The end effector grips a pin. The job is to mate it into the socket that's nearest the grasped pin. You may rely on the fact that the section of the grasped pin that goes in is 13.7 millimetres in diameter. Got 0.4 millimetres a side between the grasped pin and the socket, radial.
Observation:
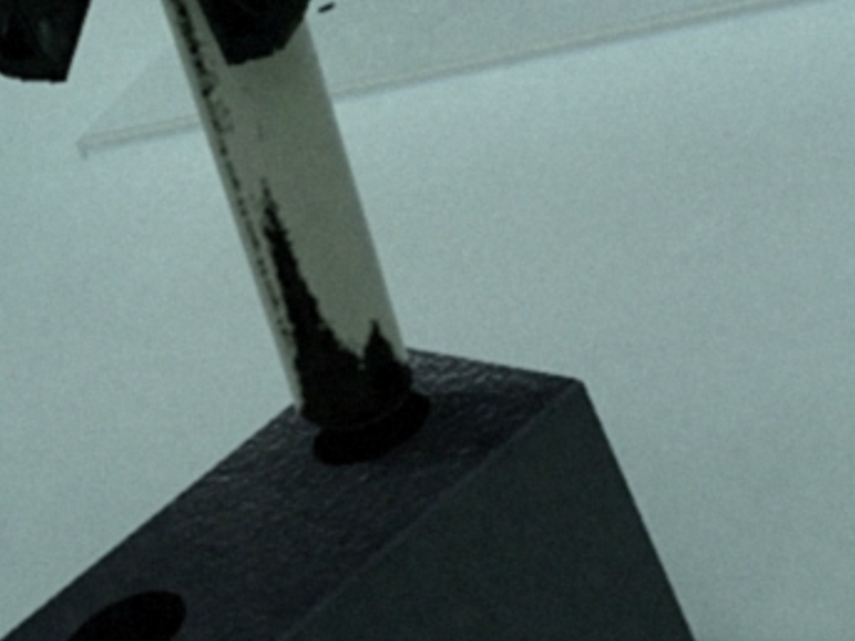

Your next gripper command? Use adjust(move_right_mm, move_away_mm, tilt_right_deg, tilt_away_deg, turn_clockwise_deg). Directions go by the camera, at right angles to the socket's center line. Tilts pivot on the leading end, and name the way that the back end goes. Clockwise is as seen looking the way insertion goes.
adjust(0.0, 0.0, -6, 11, 0)
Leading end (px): [355, 394]
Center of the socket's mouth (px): [371, 427]
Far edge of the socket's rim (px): [359, 401]
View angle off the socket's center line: 63°
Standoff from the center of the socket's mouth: 4.6 mm
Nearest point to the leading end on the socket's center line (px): [355, 394]
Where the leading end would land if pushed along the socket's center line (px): [371, 427]
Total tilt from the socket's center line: 13°
